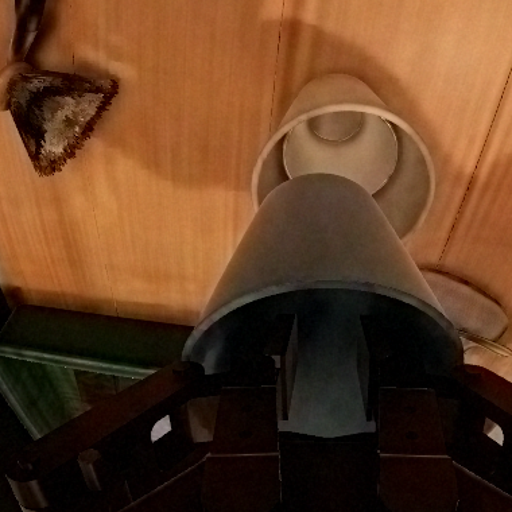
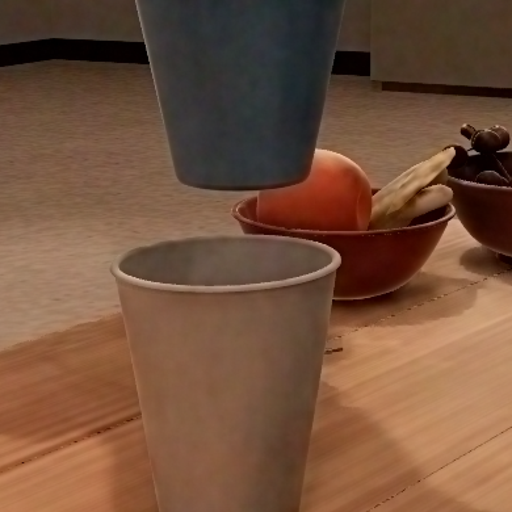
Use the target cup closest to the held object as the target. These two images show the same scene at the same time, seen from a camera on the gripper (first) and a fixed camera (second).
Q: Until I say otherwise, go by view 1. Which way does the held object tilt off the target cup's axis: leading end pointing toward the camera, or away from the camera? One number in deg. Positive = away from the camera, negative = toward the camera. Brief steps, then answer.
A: If it were straight, the held object would be seen about 35° from end-on
It's seen about 35° from end-on
Its rear end leans 35 - 35 = 0°
Answer: 0

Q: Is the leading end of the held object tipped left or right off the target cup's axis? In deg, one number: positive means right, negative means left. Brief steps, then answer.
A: Leading end at x=318, y=224
50 mm back along its center line: x=320, y=311
If it were straight, that would be at x=320, y=310
The difference has a component of 0.3 px right
At about 3.0 px/mm, that's 0.3 / 3.0 = 0.1 mm
Its rear end leans asin(0.1 / 50) = 0° that way
Answer: 0

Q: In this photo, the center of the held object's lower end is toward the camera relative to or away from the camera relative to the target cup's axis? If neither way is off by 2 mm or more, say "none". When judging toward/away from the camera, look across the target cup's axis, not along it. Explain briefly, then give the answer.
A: View 1: leading end at x=318, y=224, target cup at x=344, y=194
View 2: leading end at x=243, y=180, target cup at x=225, y=259
Let g be the gap along the axis, d the offset away from view 1's camera, and s the offset to the right in view 1
s ≈ -12.2 mm
In view 1 it looks 11.1 mm out along the axis: 0.52 g + 0.85 d + 0.05 s = 11.1
In view 2 it looks 30.5 mm out along the axis: 0.97 g + 0.21 d + 0.11 s = 30.5
Solving: g = 34.4 mm, d = -7.3 mm
Answer: Toward
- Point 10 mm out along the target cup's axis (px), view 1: x=345, y=205
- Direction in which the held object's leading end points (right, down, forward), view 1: [-0.07, -0.70, 0.71]
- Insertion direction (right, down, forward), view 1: [-0.06, -0.70, 0.71]
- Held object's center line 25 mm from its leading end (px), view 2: x=242, y=116
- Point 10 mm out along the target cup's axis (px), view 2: x=225, y=235
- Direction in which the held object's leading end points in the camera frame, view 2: [0.02, 0.96, 0.27]
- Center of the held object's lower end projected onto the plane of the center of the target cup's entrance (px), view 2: x=244, y=266
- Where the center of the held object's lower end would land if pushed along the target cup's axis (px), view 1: x=318, y=183
